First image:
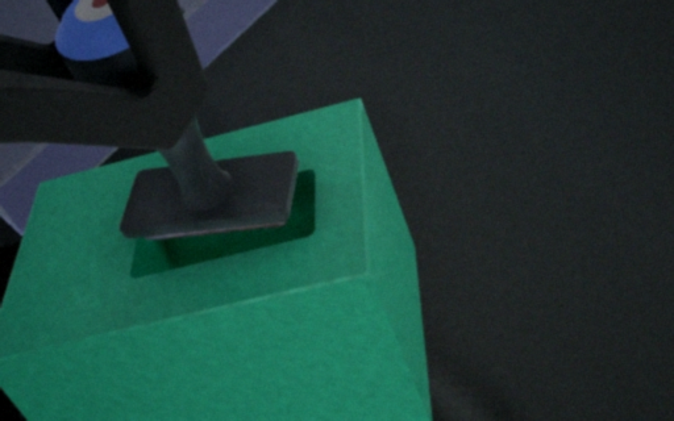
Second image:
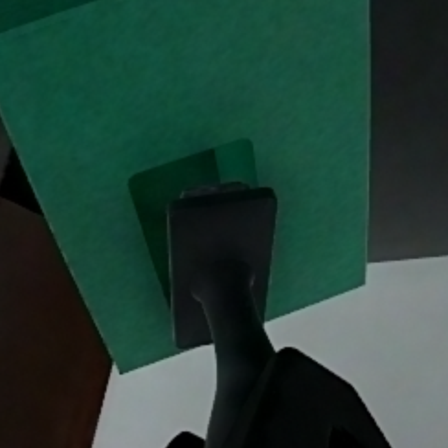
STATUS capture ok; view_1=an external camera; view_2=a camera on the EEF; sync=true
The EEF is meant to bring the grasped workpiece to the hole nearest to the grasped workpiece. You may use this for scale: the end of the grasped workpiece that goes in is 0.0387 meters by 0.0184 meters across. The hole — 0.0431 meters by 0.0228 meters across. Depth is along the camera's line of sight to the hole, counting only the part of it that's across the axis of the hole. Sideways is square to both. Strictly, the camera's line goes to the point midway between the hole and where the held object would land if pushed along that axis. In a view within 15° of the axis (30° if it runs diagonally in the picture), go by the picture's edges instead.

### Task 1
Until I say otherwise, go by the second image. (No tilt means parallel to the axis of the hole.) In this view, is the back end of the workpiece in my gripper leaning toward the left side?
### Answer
Yes

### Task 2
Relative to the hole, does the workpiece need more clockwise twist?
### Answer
No.

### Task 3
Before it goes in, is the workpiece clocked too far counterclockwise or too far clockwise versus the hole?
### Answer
clockwise
